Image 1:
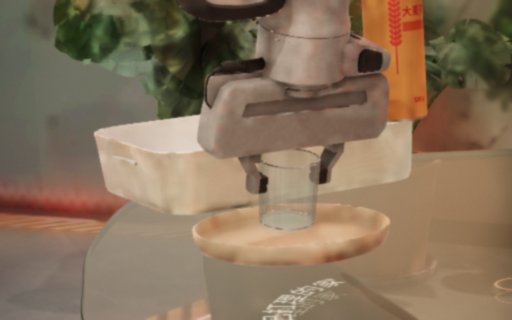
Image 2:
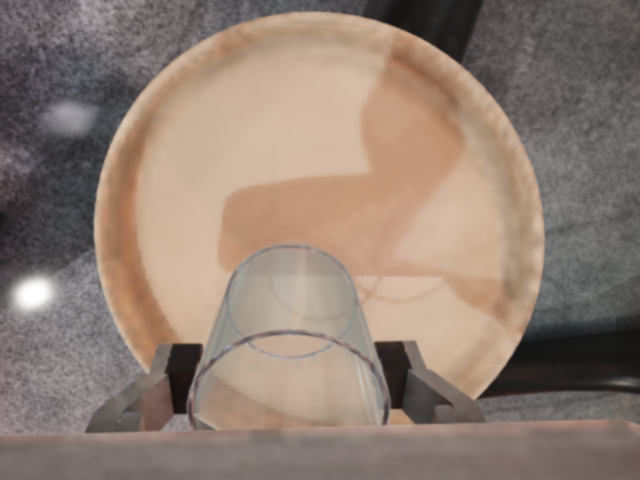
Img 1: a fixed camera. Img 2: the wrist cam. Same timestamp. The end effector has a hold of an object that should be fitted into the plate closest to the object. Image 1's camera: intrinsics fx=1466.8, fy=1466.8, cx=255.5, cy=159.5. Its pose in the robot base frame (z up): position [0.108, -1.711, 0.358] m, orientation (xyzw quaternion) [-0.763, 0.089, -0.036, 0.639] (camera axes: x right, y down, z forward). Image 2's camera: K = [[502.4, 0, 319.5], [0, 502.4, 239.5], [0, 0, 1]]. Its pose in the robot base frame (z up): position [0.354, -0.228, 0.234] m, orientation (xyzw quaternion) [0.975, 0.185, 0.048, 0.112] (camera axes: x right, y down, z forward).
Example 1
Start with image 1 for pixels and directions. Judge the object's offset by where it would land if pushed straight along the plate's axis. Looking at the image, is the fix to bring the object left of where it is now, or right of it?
The fix is to bring it right.

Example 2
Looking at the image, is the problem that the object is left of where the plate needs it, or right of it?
It's left of it.

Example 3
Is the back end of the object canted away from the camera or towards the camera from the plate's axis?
towards

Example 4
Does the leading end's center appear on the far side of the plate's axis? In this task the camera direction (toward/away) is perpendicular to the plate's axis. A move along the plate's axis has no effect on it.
no

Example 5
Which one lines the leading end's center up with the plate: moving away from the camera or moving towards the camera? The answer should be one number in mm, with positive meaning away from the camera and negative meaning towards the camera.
21.3

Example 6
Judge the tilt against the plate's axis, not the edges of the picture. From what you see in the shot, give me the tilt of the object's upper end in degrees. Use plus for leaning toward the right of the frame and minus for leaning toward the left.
5°

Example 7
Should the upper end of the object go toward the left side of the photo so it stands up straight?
Yes

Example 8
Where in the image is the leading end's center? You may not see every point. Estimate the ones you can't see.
(286, 224)

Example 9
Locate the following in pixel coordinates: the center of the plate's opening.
(290, 224)

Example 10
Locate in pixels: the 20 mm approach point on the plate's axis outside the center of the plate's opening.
(289, 204)

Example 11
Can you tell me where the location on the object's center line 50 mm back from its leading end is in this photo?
(288, 177)

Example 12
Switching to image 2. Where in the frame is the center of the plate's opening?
(324, 259)

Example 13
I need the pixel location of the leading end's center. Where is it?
(291, 299)

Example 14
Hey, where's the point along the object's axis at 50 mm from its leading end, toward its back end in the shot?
(290, 372)

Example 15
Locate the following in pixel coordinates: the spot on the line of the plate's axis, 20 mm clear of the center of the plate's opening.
(327, 273)

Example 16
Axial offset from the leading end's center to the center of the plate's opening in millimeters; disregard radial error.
5.1 mm

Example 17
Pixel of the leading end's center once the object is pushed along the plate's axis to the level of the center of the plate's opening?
(291, 295)

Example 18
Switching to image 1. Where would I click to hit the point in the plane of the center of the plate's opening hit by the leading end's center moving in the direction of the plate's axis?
(287, 228)

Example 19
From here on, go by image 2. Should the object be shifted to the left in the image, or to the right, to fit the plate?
It should be shifted to the right.

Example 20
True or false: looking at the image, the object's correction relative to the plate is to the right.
True

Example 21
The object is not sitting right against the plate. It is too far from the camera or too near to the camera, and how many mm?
Too far from the camera, by 14.8 mm.
